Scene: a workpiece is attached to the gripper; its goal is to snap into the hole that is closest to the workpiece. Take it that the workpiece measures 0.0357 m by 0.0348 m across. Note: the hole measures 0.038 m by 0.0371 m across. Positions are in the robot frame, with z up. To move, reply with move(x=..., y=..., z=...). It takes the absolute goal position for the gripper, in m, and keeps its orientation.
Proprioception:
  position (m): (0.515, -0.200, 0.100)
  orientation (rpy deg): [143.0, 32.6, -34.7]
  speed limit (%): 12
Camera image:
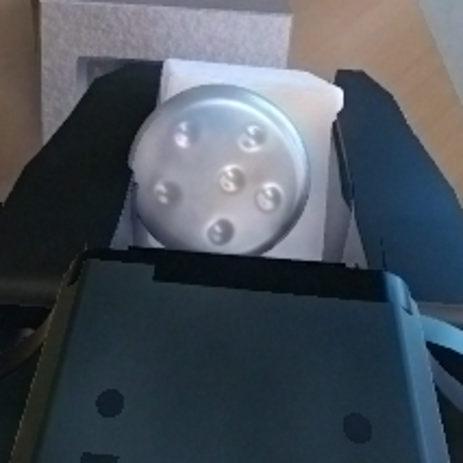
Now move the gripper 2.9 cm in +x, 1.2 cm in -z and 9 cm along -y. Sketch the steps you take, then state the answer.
Now at (0.515, -0.200, 0.100)
Move by (0.029, -0.090, -0.012)
x: 0.515 + 0.029 = 0.544
y: -0.200 - 0.090 = -0.290
z: 0.100 - 0.012 = 0.088
So: move(x=0.544, y=-0.290, z=0.088)
